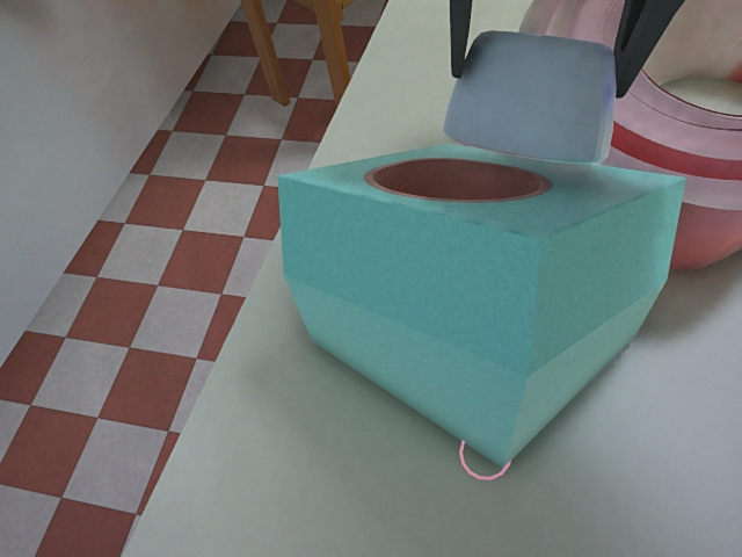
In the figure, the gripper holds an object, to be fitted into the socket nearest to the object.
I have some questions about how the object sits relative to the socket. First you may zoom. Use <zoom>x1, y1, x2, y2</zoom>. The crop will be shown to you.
<zoom>302, 0, 742, 440</zoom>
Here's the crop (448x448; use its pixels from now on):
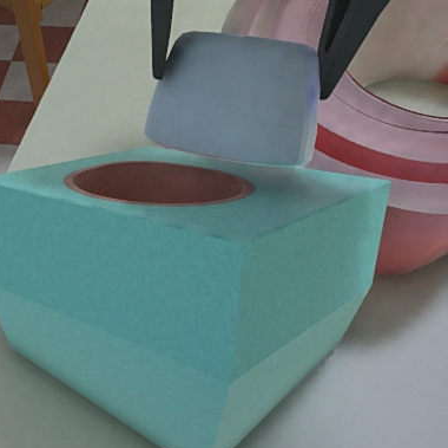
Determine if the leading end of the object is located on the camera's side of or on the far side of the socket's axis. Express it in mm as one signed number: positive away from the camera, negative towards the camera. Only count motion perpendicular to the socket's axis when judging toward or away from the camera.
13
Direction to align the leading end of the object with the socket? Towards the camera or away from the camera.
towards
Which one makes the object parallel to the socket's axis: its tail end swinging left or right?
left
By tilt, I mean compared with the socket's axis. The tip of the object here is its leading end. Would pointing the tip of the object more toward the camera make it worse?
Yes
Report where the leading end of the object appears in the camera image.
(223, 148)
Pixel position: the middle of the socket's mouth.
(157, 179)
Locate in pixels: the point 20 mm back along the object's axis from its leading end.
(234, 93)
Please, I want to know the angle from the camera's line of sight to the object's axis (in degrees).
83
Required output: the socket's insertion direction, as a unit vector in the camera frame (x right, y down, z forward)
[0.00, 0.93, 0.37]
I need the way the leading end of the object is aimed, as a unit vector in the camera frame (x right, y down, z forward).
[-0.12, 0.93, 0.36]
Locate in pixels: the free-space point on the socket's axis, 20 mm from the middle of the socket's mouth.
(159, 125)
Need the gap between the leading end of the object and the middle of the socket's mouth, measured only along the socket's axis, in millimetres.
10
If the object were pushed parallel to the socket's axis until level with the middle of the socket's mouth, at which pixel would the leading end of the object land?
(221, 175)
